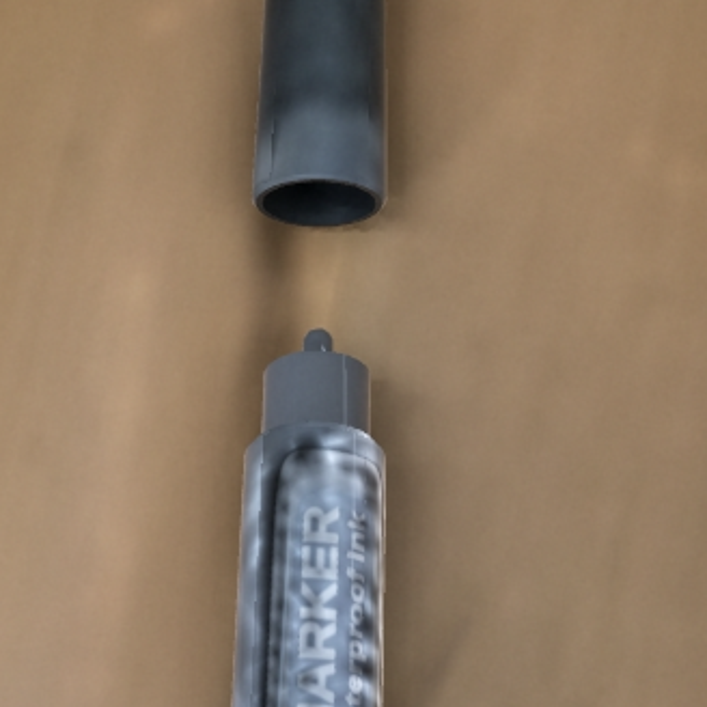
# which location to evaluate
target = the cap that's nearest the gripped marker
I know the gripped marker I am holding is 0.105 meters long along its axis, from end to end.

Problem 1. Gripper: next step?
Tilt the gripped marker's back end 13.7 degrees away from the viewer, pivoting on its leading end. Shift the gripped marker 0.5 mm to the left and 3.0 mm away from the viewer. Then slide it straight in.

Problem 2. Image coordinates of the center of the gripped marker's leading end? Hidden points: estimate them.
[318, 330]

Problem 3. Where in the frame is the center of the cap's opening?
[318, 203]

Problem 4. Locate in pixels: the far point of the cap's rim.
[318, 224]

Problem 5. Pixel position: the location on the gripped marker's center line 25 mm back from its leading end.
[313, 495]

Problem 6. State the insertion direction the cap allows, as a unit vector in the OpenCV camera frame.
[0.04, -1.00, 0.08]

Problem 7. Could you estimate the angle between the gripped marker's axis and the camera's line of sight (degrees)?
59.5

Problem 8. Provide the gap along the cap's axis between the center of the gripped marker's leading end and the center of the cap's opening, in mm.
19.2

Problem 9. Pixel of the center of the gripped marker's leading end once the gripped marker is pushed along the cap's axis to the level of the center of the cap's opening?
[322, 195]

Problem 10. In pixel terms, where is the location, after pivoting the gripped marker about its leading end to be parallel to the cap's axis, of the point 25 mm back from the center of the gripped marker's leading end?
[313, 508]

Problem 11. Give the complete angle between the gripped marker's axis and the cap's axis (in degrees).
13.7
